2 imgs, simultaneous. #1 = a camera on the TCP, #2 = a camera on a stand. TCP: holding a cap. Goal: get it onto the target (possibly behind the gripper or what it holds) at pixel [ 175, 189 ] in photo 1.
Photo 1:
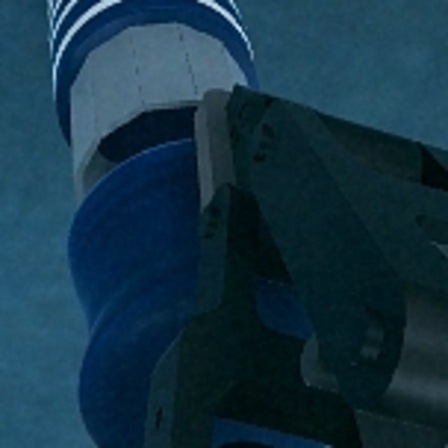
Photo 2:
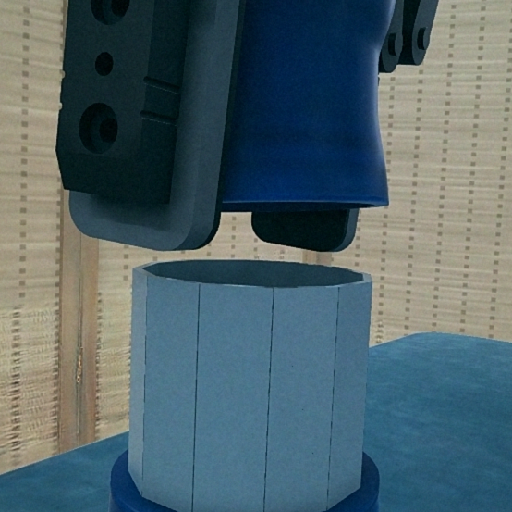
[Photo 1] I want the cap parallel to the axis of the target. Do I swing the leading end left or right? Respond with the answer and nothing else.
right
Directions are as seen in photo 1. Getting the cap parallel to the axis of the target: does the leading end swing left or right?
right
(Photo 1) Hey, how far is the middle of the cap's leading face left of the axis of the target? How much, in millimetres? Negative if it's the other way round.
-1
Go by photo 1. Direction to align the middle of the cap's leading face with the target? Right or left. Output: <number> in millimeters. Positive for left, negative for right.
1
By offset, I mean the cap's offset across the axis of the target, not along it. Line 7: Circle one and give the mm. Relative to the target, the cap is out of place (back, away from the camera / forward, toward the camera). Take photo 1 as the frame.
Back, away from the camera, 5 mm
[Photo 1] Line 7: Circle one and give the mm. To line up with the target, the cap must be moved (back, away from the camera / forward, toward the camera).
Forward, toward the camera, 5 mm
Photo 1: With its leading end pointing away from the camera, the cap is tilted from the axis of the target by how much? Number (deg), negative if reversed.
-3
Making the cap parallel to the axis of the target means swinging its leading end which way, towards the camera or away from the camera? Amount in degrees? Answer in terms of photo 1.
3° away
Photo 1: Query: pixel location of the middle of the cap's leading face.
(189, 240)
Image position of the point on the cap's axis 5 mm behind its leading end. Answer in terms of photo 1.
(194, 258)
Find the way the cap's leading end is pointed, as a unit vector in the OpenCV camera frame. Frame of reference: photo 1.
[-0.17, -0.51, 0.85]
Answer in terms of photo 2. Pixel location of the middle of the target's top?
(255, 271)
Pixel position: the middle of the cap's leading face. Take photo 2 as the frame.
(255, 207)
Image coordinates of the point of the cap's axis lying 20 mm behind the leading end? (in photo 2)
(253, 93)
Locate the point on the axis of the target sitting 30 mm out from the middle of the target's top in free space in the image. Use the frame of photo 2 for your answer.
(263, 92)
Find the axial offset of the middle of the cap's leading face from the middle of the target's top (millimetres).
11
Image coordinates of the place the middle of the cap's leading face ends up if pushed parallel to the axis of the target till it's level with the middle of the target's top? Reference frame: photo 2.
(253, 267)
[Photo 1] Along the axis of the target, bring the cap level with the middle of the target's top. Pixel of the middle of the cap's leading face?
(182, 208)
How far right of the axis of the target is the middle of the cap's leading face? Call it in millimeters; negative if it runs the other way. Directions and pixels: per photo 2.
0
